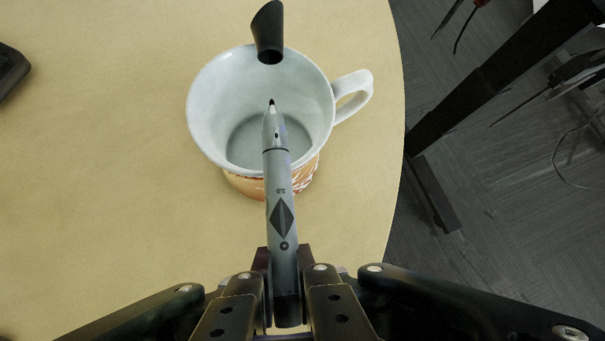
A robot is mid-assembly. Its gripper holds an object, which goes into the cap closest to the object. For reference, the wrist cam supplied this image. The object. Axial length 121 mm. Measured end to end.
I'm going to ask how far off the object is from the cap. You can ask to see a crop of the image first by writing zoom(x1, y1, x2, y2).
zoom(210, 20, 340, 150)
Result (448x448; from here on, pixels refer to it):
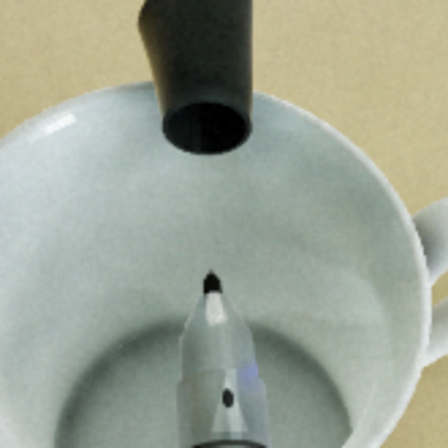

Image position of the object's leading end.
x=210, y=267

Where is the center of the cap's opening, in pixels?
x=207, y=128

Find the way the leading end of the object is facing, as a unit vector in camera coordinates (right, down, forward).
[-0.10, -0.94, 0.34]

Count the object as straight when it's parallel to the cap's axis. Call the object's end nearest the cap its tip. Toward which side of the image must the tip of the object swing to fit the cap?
Right

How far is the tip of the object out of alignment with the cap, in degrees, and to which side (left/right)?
3 degrees, left

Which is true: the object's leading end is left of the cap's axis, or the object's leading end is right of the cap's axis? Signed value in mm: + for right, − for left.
0

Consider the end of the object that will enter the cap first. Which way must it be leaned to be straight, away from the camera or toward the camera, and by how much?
Toward the camera, 5°

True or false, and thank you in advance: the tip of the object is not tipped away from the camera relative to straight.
False

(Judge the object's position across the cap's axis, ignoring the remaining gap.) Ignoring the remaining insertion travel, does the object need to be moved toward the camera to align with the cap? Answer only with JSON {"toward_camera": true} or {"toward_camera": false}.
{"toward_camera": true}

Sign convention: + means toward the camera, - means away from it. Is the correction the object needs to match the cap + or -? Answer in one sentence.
The correction is +.
